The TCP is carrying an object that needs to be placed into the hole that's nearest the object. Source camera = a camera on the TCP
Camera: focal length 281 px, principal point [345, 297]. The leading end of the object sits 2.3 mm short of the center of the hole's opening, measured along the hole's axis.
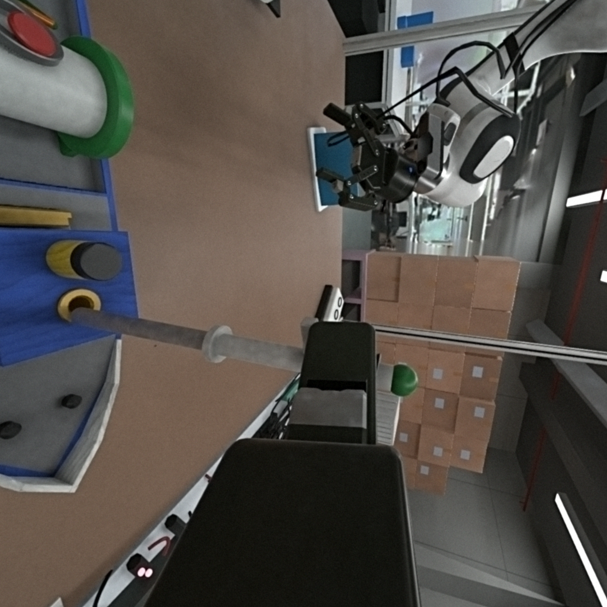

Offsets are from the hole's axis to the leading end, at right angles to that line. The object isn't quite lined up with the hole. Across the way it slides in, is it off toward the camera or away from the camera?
toward
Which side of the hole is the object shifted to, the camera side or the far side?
The camera side, 1.8 mm.
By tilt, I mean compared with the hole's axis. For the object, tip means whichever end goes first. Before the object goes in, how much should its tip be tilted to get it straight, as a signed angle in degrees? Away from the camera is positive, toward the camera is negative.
+5°
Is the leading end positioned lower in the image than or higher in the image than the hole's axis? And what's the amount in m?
0.0043 m lower
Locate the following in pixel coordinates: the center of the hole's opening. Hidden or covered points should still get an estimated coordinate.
[81, 306]
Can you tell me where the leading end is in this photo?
[77, 315]
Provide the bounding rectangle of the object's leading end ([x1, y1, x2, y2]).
[67, 307, 86, 323]
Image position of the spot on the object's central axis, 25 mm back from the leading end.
[121, 324]
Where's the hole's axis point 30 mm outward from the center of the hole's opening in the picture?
[128, 313]
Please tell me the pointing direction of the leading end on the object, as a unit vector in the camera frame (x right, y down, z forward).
[-0.97, -0.14, 0.21]
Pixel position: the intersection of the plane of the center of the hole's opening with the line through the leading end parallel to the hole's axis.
[73, 314]
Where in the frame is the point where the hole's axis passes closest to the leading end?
[84, 306]
